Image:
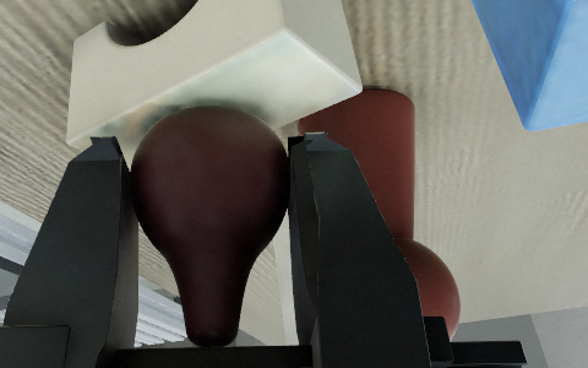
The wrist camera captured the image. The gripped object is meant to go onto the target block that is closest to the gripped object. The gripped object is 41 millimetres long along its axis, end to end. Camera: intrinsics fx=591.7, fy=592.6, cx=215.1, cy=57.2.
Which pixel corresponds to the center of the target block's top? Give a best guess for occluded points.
[208, 120]

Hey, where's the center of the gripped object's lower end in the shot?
[210, 143]

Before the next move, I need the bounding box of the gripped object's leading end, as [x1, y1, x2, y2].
[141, 102, 278, 178]

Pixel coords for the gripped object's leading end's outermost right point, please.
[278, 141]

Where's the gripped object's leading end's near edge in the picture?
[207, 102]

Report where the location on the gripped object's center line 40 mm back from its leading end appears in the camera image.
[212, 341]

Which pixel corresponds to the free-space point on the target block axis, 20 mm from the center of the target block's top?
[215, 210]

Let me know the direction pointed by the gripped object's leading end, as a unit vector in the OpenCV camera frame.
[-0.01, -0.75, 0.66]

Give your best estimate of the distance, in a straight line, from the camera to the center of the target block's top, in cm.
12.8 cm

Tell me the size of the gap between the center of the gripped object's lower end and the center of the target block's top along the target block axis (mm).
3.9 mm

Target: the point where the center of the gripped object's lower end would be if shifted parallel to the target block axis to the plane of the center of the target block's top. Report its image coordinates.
[209, 127]

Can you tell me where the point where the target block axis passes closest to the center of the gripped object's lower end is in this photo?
[210, 136]

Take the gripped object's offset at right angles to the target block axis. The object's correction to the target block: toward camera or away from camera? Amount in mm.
Toward camera, 3.1 mm.

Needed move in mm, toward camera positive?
3.1 mm

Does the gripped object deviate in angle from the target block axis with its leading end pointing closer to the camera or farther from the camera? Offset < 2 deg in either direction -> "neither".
farther

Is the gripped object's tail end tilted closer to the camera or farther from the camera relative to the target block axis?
closer

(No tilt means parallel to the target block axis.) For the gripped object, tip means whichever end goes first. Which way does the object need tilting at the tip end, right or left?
Left

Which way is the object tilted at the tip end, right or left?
Right
